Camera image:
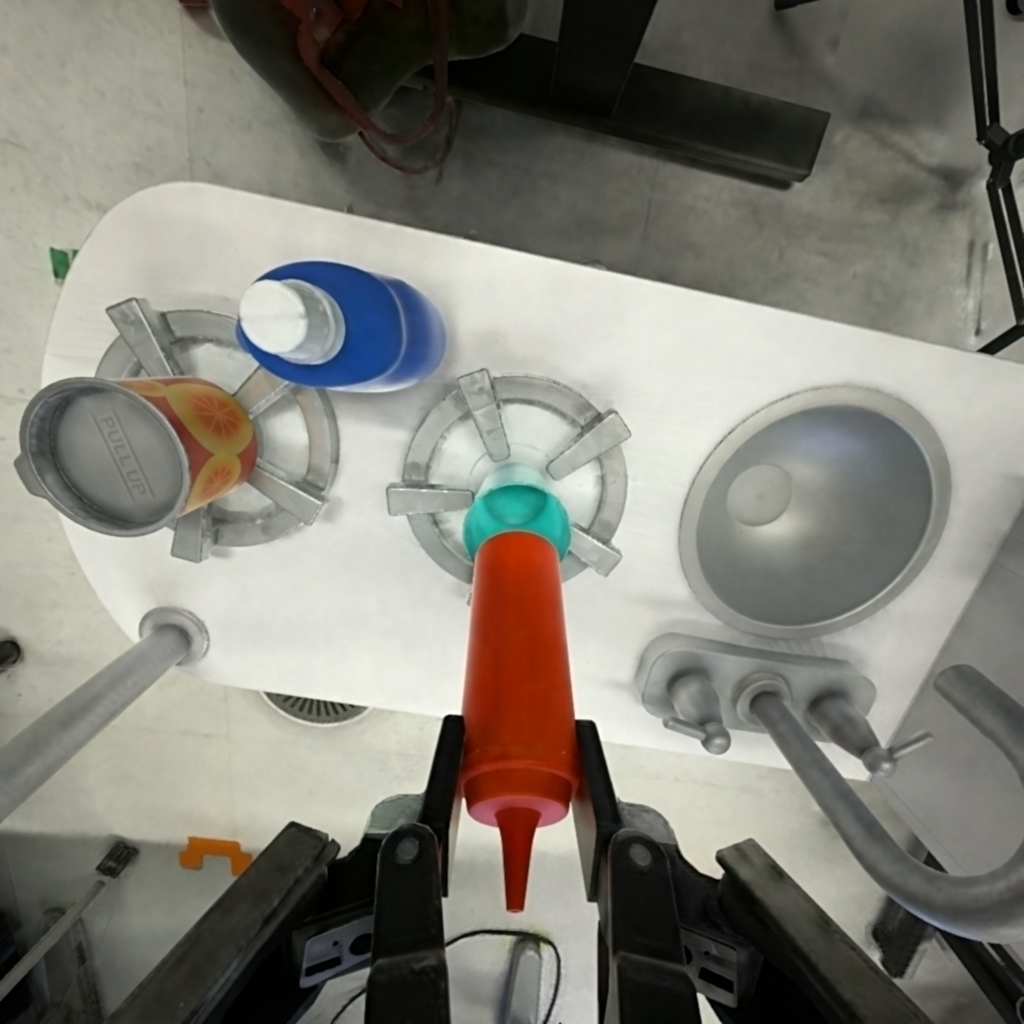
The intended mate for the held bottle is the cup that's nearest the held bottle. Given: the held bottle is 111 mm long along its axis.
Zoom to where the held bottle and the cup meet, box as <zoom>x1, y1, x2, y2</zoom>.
<zoom>210, 420, 790, 1000</zoom>
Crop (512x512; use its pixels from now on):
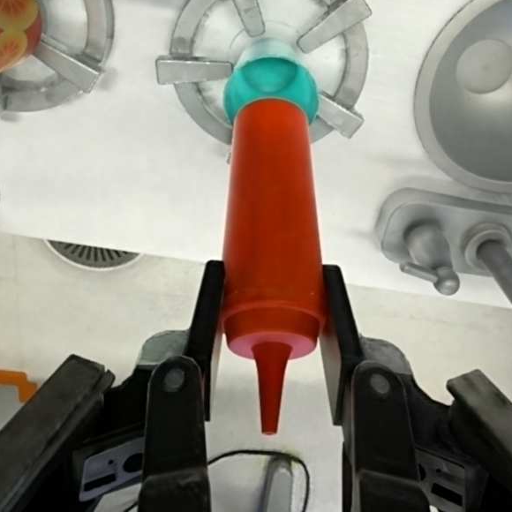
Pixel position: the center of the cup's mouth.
(271, 101)
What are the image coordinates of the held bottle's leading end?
(271, 124)
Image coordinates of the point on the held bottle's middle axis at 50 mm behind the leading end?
(271, 221)
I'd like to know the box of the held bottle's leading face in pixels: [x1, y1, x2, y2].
[234, 97, 307, 148]
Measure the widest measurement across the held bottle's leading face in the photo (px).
74 px
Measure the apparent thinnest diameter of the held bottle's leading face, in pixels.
51 px
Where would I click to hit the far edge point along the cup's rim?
(273, 143)
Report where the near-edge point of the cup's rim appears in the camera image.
(268, 56)
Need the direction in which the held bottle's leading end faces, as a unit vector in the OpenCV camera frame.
[0.00, -0.64, 0.76]
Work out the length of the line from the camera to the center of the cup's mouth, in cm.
20.0 cm
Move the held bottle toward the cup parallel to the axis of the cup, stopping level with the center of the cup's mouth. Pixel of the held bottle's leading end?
(270, 114)
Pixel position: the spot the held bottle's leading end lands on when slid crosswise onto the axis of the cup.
(271, 111)
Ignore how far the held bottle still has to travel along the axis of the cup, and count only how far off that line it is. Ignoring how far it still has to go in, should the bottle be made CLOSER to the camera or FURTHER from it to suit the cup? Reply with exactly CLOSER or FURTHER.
CLOSER
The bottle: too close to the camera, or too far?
Too far
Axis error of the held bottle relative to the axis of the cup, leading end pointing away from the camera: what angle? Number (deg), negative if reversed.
-22.0
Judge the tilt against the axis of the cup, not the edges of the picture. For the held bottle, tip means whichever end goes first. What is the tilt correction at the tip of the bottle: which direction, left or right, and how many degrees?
Left, 1.8°
